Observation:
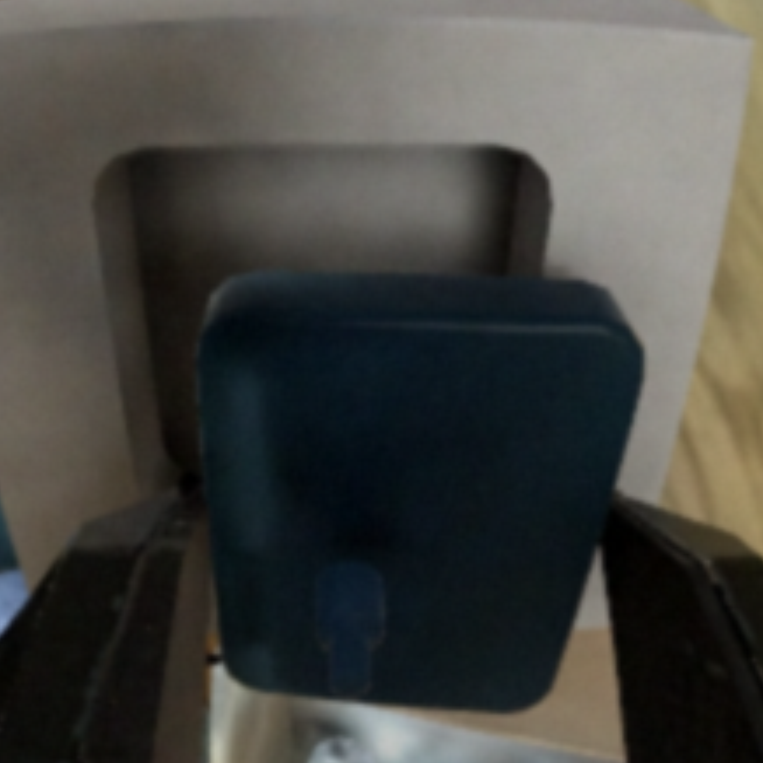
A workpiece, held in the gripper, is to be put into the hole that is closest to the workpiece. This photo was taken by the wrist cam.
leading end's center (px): (405, 496)
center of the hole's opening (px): (324, 396)
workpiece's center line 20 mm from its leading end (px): (415, 612)
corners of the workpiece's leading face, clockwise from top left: (203, 268), (629, 279), (546, 655), (228, 653)
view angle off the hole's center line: 34 degrees
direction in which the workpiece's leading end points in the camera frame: [0.03, -0.51, 0.86]
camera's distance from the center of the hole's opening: 11.1 cm
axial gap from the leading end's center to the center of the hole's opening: 0.0079 m
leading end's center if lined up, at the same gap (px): (323, 434)
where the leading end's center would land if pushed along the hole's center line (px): (401, 457)
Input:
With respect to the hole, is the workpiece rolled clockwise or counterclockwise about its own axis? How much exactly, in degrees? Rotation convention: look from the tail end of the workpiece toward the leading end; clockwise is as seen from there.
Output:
1 degree clockwise
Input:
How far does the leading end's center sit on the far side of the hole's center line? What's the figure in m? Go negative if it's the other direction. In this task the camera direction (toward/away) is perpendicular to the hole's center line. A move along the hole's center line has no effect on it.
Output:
+0.0101
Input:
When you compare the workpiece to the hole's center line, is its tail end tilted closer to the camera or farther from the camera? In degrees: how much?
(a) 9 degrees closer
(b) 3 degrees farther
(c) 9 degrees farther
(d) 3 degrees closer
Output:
d
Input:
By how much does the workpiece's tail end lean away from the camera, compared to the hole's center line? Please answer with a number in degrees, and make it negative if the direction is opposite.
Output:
-3
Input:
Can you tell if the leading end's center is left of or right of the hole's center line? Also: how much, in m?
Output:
0.0095 m right
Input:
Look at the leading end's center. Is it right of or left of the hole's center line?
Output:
right
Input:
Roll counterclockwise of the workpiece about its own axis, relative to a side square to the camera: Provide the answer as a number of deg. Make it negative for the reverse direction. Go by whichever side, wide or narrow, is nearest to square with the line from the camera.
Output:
-8
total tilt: 3 degrees
